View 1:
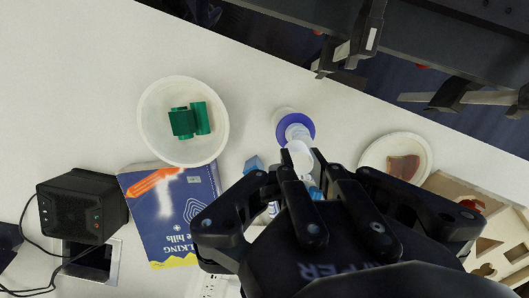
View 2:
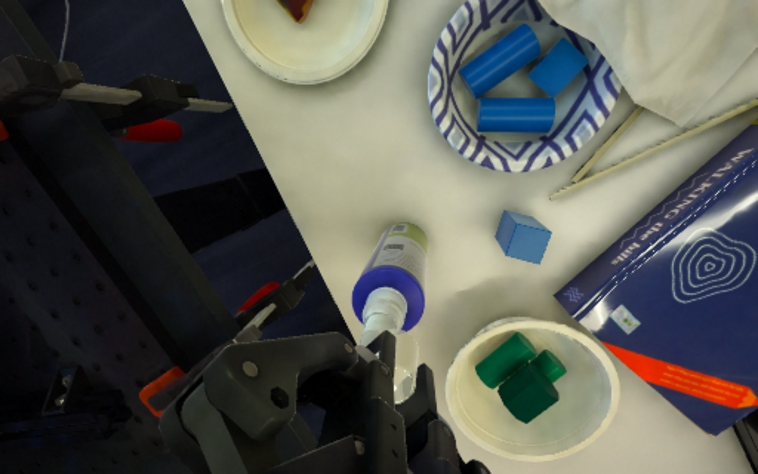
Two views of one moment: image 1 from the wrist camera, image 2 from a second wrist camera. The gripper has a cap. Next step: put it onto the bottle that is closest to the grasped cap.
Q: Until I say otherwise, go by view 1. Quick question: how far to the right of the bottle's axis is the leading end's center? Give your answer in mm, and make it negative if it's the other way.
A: -9.2
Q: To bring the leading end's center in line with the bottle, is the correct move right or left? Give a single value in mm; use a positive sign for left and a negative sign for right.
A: -9.2
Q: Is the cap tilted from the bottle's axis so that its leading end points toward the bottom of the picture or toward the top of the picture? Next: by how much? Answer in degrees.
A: Up, 4 deg
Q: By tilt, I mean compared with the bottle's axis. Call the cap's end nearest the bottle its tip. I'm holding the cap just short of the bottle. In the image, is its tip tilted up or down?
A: Up
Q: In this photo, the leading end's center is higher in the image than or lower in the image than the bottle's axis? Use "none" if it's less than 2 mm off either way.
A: Lower
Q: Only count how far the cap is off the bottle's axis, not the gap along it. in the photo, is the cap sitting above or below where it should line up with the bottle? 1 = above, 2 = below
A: 2
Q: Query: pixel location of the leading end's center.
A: (295, 151)
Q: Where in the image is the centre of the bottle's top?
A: (304, 143)
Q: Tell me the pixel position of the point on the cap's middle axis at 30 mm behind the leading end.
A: (301, 163)
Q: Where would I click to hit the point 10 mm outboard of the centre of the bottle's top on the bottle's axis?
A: (306, 146)
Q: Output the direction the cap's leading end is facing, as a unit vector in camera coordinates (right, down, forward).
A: [-0.02, -0.35, 0.94]
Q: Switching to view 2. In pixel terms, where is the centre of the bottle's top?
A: (375, 344)
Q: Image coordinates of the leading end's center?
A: (396, 349)
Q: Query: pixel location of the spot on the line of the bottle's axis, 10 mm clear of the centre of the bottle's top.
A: (372, 354)
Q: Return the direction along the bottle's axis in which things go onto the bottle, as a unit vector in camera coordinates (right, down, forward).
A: [0.15, -0.27, 0.95]
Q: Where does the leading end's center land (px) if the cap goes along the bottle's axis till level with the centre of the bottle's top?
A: (396, 347)
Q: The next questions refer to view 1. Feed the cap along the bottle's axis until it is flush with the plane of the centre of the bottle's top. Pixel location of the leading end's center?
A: (295, 150)
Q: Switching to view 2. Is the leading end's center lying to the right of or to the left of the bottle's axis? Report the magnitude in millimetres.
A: Right, 12.0 mm
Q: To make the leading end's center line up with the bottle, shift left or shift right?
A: Left
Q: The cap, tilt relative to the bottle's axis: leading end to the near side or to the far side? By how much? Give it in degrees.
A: Far side, 4 deg
